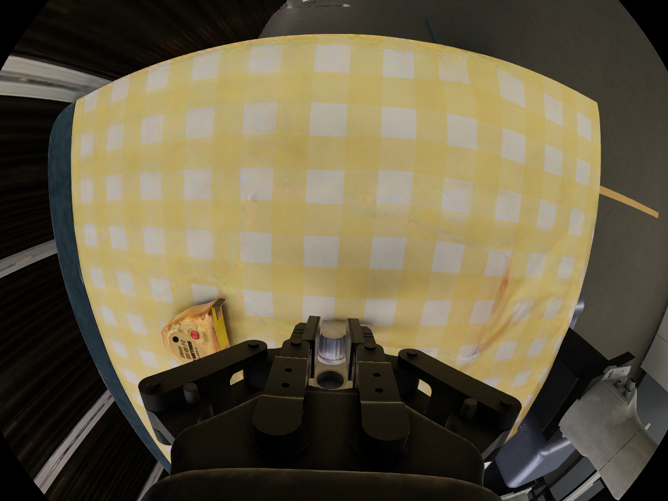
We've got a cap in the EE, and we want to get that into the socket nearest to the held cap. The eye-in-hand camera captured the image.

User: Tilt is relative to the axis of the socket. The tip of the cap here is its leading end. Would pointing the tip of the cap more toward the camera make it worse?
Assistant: Yes
